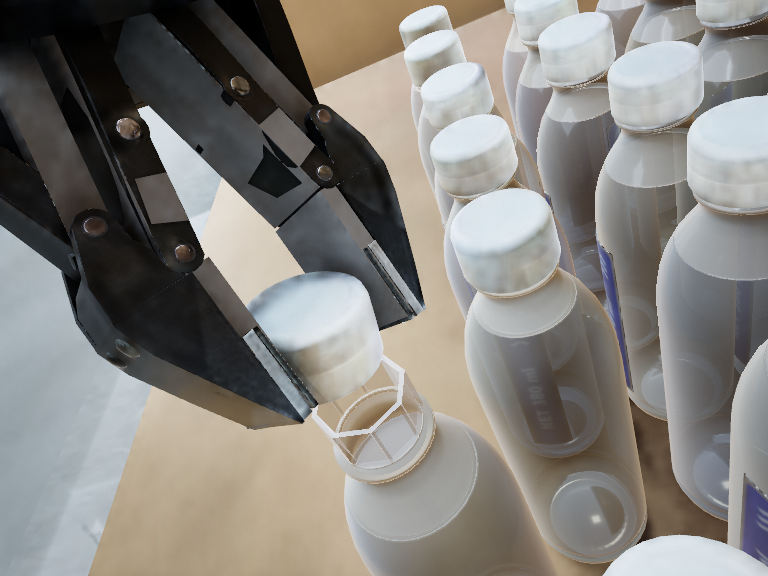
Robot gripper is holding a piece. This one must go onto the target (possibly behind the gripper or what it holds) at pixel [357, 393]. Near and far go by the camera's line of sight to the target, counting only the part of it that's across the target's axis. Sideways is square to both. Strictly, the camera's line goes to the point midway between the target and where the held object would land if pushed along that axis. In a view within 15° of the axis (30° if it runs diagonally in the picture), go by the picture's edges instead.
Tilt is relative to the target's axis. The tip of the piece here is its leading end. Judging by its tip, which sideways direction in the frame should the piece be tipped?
Right

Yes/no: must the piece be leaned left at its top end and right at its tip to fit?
yes

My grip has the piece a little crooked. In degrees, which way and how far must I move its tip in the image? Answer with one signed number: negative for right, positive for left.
-13°

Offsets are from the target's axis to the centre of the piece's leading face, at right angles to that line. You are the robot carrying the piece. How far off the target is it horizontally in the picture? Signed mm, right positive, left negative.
-3.3 mm

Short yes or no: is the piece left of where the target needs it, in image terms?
Yes

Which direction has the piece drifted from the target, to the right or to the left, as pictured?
It has drifted to the left.

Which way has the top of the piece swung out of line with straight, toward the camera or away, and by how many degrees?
Away from the camera, 5°

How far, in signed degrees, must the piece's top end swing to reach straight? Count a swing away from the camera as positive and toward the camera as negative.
-5°

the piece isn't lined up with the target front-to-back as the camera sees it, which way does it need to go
forward, toward the camera

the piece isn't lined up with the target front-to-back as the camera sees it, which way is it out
back, away from the camera

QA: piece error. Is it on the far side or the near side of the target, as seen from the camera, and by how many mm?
Far side, 3.4 mm
